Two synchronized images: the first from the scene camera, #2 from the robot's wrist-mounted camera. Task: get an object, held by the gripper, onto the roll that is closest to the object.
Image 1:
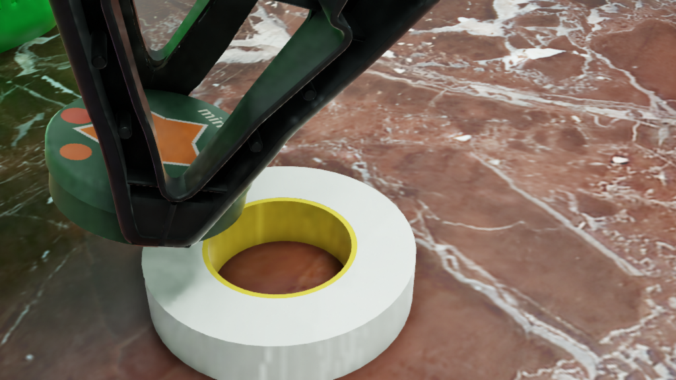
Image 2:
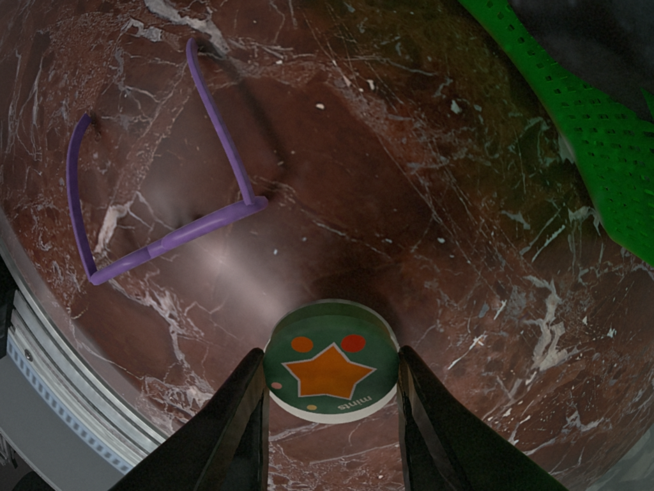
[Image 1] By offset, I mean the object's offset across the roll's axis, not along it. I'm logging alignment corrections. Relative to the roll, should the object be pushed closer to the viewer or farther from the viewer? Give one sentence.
It should be pushed farther from the viewer.
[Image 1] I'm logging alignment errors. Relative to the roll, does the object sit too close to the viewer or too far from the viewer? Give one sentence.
It sits too close to the viewer.
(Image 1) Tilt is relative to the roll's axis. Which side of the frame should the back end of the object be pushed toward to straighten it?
Left
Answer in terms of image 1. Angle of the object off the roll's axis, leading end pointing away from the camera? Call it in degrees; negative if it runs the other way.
-1
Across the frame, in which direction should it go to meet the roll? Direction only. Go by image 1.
right
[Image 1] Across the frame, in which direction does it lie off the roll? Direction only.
left
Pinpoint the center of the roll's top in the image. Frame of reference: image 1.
[280, 244]
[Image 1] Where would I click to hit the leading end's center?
[150, 189]
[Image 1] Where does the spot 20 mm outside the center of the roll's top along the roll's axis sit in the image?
[277, 183]
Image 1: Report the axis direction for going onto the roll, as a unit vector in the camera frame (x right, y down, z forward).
[-0.01, 0.80, 0.60]
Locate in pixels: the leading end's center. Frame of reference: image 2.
[330, 349]
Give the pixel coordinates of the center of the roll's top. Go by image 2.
[332, 375]
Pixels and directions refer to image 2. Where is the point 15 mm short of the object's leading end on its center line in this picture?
[331, 379]
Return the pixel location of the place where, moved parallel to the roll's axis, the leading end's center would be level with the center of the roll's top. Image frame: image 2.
[331, 321]
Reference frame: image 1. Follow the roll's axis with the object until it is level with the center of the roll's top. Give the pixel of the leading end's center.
[161, 260]
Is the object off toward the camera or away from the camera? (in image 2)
toward the camera
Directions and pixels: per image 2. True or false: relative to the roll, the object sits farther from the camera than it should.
False
